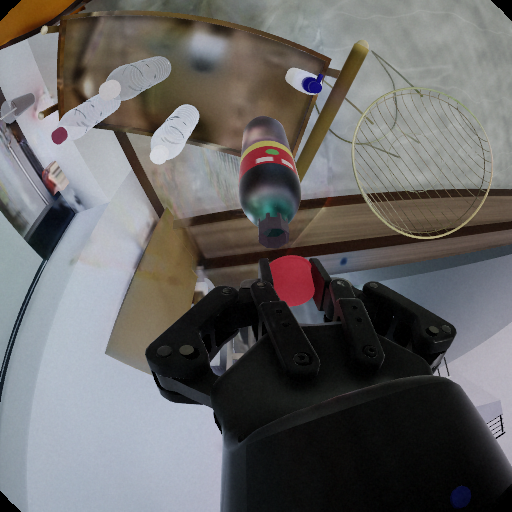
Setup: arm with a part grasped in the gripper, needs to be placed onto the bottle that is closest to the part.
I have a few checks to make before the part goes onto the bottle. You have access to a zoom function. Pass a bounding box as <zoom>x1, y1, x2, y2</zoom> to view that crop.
<zoom>220, 200, 340, 320</zoom>
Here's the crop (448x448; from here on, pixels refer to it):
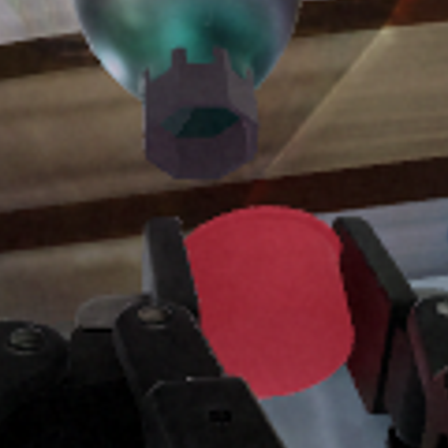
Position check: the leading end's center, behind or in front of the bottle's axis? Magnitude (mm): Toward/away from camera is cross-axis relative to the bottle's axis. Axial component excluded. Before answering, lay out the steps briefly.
Leading end at (257, 265), bottle at (200, 142)
Gap along the axis ≈ 33.7 mm
Pushed straight on, it lands at (240, 136)
Its miss has a component of 1.6 px toward the viewer
Scale that way ≈ 3.22 px/mm
Offset = 1.6 / 3.22 = 0.5 mm
Final answer: 0.5 mm in front
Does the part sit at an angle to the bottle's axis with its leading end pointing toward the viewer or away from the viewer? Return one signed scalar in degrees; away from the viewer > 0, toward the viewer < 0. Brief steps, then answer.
If it were straight, the part would be seen about 55° from end-on
It's seen about 51° from end-on
Its tail end leans 55 - 51 = 4° toward the viewer, so its leading end points away from the viewer
Final answer: 4
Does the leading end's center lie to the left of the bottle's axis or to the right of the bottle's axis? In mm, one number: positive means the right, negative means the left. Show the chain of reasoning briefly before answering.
Leading end at (257, 265), bottle at (200, 142)
Gap along the axis ≈ 33.7 mm
Pushed straight on, it lands at (240, 136)
Its miss has a component of 39.8 px to the right
Scale that way ≈ 4.68 px/mm
Offset = 39.8 / 4.68 = 8.5 mm
Final answer: 8.5
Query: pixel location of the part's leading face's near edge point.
(252, 205)
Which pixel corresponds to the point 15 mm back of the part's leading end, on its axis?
(266, 329)
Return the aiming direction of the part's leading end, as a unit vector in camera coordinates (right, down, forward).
[-0.03, -0.72, 0.69]
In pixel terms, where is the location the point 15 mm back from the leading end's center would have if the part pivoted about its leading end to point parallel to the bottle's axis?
(265, 333)
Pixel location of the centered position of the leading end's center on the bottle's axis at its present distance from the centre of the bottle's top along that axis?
(212, 271)
